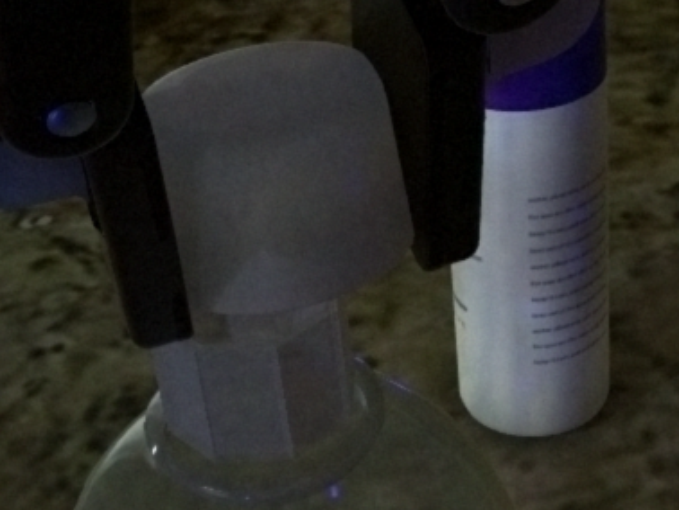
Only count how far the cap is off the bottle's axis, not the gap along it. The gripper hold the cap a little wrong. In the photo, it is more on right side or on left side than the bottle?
Right side
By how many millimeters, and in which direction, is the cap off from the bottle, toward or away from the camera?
1.9 mm toward the camera
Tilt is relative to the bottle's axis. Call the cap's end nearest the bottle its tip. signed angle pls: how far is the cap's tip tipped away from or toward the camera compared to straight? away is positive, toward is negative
-8°
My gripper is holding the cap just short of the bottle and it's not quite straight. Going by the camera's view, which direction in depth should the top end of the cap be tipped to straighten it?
Toward the camera
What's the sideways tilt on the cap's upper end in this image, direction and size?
Left, 3°
